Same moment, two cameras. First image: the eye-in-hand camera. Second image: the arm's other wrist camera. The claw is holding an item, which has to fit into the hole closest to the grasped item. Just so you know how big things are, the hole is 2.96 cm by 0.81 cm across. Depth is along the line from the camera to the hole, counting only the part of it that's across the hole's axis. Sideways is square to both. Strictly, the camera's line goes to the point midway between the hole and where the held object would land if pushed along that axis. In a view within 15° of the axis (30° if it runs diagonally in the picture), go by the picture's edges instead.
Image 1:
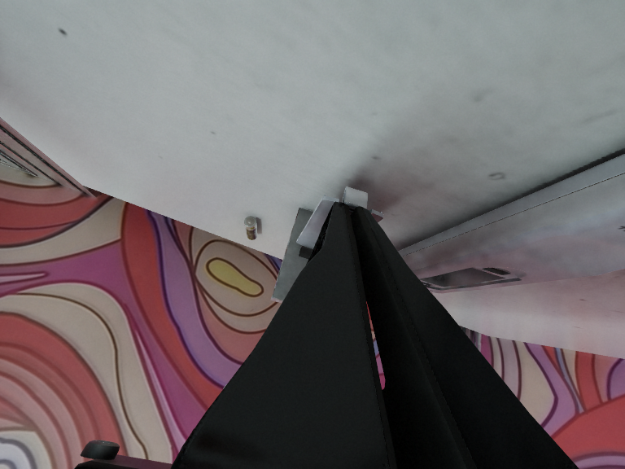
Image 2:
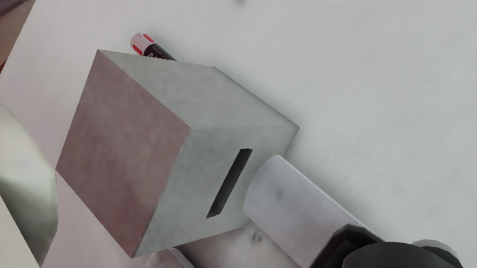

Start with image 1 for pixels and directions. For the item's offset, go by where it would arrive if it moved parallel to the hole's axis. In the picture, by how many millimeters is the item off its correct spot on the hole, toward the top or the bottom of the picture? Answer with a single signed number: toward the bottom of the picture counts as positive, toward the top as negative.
-4.3 mm
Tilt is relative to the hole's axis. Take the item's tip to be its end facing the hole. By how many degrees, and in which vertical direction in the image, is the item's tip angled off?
2° down
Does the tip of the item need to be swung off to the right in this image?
Yes.
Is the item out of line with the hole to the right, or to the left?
left
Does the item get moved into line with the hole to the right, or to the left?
right
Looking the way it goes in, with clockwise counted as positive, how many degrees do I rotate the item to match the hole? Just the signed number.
+3
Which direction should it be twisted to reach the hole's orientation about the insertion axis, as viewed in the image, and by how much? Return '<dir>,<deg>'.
clockwise,3
